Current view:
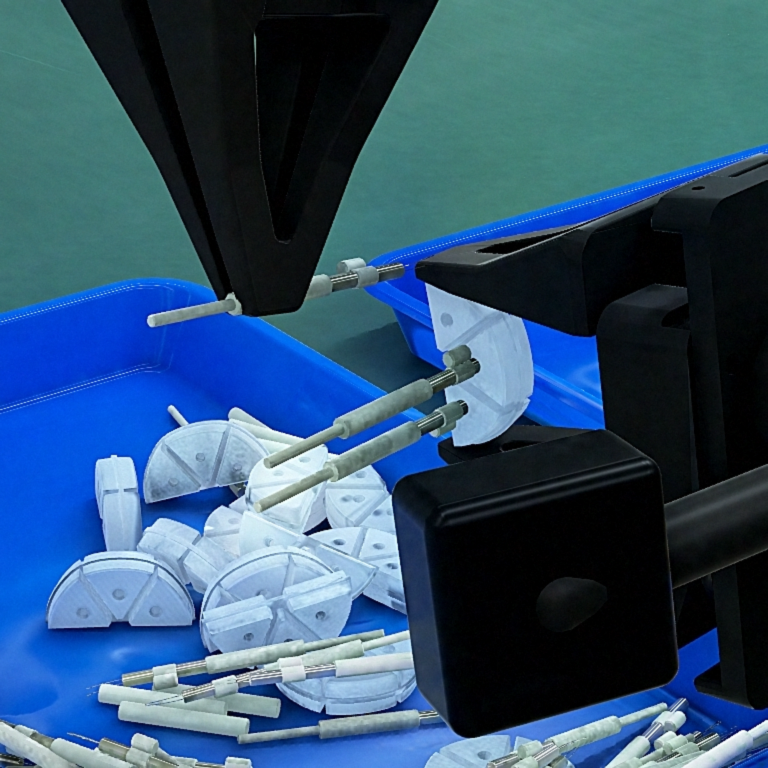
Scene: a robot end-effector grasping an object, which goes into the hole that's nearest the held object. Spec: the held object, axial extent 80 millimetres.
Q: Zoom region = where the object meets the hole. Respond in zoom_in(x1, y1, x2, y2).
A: zoom_in(300, 140, 500, 340)
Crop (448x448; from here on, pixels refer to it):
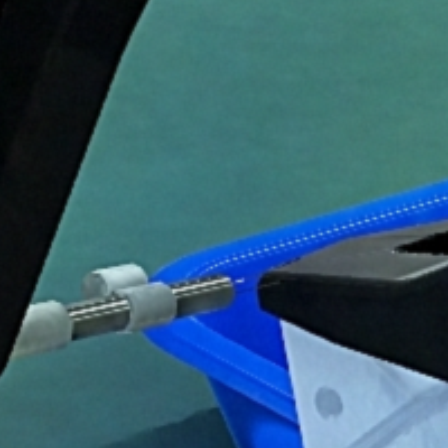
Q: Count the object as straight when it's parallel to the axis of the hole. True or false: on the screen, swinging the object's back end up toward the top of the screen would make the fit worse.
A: True
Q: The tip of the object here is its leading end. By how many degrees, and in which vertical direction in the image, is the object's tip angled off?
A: 7° down
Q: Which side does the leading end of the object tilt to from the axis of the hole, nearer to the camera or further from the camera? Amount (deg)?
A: 3° further
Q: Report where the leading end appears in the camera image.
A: (297, 268)
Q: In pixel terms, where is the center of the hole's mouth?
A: (330, 403)
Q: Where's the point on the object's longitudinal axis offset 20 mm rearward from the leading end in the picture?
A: (154, 298)
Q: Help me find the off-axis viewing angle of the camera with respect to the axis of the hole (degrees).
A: 46
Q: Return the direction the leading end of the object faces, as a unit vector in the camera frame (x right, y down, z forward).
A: [0.69, -0.18, 0.70]
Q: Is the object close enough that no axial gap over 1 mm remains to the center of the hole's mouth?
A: Yes
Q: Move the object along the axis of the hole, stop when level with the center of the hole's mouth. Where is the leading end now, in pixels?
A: (298, 268)
